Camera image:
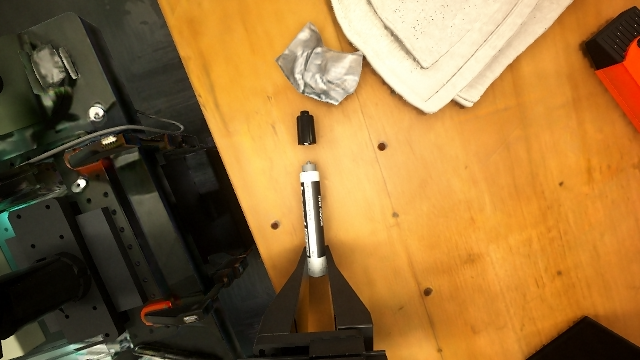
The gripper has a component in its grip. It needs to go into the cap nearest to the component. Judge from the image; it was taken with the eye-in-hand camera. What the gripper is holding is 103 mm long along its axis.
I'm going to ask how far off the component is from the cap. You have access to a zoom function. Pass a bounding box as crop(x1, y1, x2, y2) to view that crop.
crop(240, 110, 340, 210)
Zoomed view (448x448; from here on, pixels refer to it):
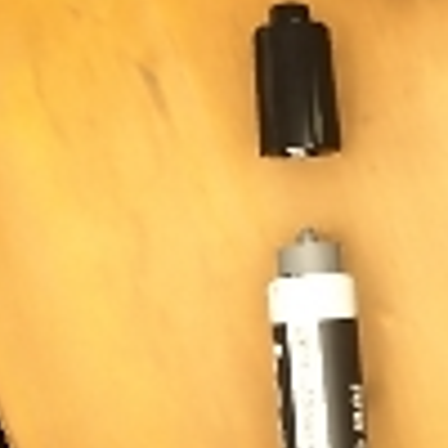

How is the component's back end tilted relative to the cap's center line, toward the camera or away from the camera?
toward

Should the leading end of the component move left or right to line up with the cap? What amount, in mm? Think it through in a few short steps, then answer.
Leading end at (306, 227), cap at (301, 154)
Gap along the axis ≈ 14.9 mm
Pushed straight in, it lands at (300, 154)
Its miss has a component of 1.4 px left
Scale that way ≈ 4.87 px/mm
Offset = 1.4 / 4.87 = 0.3 mm
Final answer: 0.3 mm right
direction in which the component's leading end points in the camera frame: [-0.09, -1.00, 0.04]
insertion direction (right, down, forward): [-0.08, -0.99, -0.10]
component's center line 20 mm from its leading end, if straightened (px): (314, 322)
